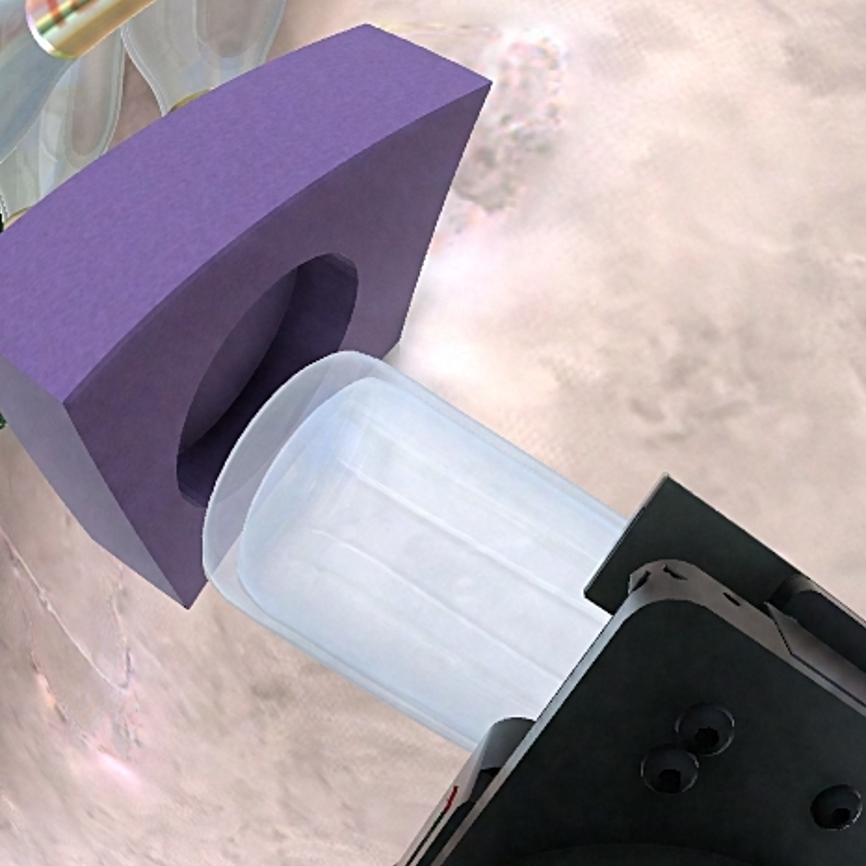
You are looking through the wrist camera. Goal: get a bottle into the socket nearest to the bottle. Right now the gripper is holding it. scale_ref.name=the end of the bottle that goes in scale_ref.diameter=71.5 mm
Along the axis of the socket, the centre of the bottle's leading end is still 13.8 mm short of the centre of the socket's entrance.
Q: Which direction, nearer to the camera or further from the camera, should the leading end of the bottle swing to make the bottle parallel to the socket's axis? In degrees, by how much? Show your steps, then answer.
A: If it were straight, the bottle would be seen about 73° from end-on
It's seen about 69° from end-on
Its back end leans 73 - 69 = 4° nearer to the camera, so its leading end points further from the camera
=> nearer, 4°

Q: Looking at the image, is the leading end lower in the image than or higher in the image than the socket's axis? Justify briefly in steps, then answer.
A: Leading end at x=281, y=465, socket at x=272, y=382
Gap along the axis ≈ 13.8 mm
Pushed straight in, it lands at x=241, y=439
Its miss has a component of 64.1 px toward the bottom of the picture
Scale that way ≈ 3.95 px/mm
Offset = 64.1 / 3.95 = 16.2 mm
=> lower

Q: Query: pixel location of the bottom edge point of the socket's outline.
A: x=197, y=507

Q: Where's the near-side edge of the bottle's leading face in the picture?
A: x=232, y=442

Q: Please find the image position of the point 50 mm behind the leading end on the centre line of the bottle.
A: x=440, y=569

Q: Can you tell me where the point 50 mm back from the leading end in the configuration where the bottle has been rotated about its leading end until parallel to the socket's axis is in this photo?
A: x=442, y=567

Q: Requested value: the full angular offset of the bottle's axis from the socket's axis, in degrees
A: 4°
